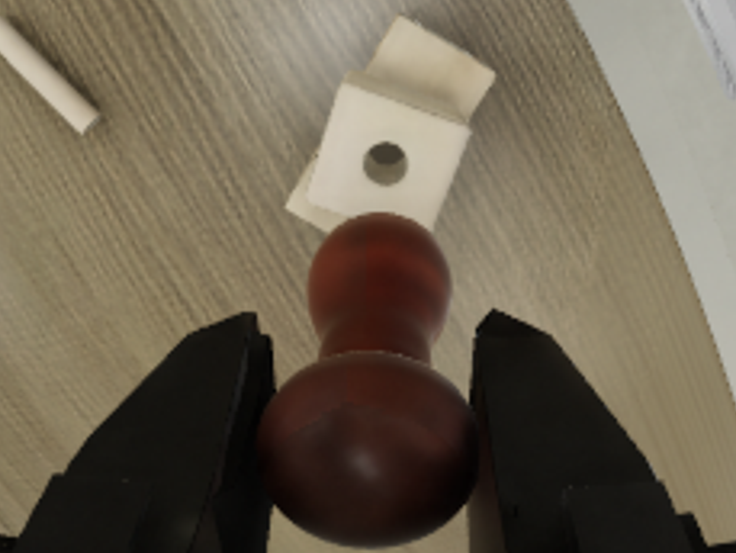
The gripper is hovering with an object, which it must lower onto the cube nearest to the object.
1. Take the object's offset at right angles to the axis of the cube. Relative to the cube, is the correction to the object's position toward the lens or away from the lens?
Toward the lens

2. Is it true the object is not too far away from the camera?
No

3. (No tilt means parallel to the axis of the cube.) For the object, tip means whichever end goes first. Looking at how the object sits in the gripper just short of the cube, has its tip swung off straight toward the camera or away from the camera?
Its tip has swung 6.2° toward the camera.

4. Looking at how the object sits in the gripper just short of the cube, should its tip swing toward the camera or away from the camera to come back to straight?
Its tip should swing 6.2° away from the camera.
